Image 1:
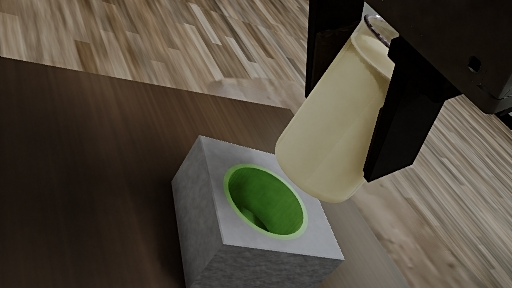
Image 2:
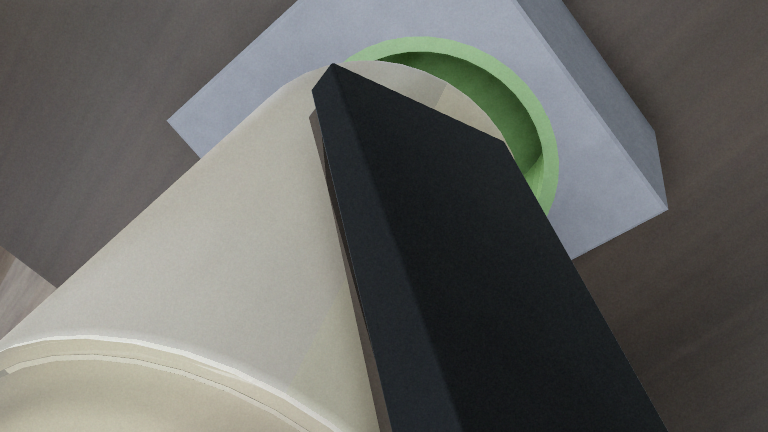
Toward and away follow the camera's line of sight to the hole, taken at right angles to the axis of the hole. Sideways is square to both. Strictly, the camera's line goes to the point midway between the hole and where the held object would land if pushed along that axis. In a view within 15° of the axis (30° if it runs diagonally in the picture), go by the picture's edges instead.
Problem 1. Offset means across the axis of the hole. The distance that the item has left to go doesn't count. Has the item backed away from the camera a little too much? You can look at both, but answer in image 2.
No

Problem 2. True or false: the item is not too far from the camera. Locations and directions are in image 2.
True

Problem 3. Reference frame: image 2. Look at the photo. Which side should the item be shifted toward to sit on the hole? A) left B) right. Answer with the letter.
B

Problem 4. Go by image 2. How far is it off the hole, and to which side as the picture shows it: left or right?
4.9 mm to the left

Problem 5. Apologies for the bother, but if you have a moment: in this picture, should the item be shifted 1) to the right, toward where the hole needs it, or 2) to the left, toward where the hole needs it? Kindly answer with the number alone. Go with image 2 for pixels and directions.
1
